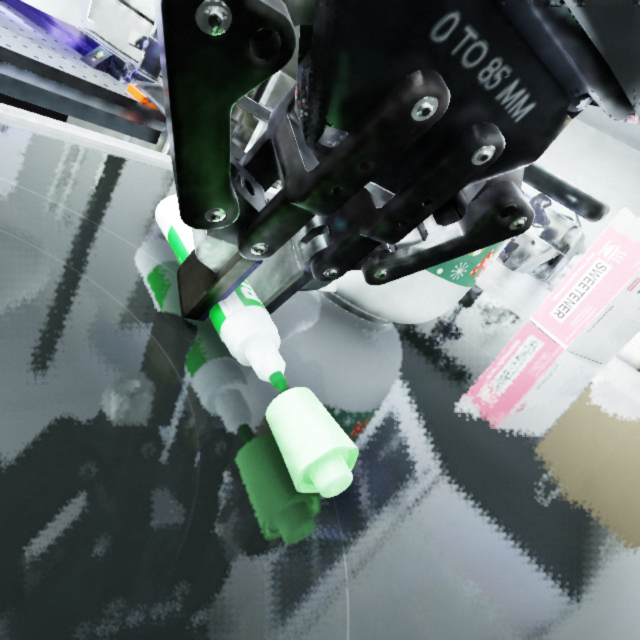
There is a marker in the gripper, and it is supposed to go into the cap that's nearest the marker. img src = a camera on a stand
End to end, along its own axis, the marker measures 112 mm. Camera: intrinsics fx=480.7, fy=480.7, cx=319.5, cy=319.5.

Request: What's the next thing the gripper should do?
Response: It's lined up and straight, so guide it straight in.
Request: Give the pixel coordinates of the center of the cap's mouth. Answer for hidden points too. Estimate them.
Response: [289, 406]
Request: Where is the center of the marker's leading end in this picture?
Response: [284, 390]
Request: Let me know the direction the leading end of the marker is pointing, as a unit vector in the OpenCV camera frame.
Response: [0.47, 0.60, -0.64]
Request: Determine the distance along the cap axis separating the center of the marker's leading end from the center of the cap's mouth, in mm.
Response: 4.9 mm
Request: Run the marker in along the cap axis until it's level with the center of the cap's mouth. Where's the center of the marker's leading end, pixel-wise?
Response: [291, 402]
